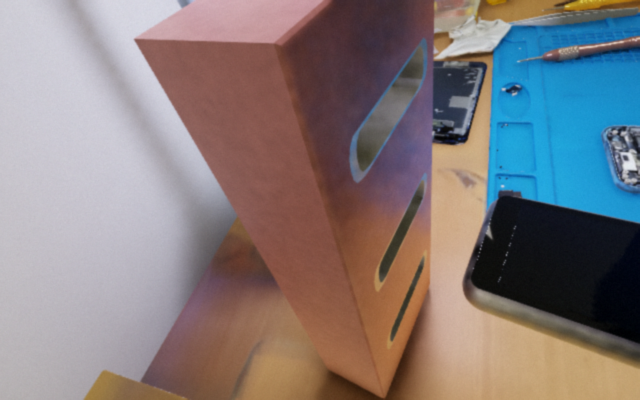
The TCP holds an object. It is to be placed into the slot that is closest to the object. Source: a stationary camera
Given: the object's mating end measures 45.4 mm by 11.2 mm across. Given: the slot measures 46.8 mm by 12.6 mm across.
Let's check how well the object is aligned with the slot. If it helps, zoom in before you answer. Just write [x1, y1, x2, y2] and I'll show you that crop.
[290, 40, 640, 390]
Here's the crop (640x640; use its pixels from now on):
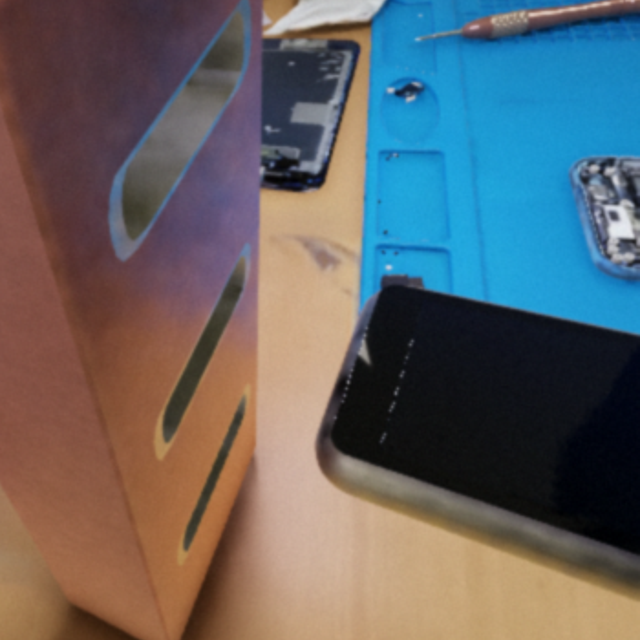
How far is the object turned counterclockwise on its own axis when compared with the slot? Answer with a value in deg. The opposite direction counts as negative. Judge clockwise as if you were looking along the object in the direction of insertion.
0
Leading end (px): x=339, y=371
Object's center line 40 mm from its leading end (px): x=606, y=446
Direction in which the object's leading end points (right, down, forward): [-0.84, -0.24, 0.49]
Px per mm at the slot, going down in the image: 4.8
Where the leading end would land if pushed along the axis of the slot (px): x=209, y=335
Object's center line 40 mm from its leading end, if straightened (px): x=605, y=444
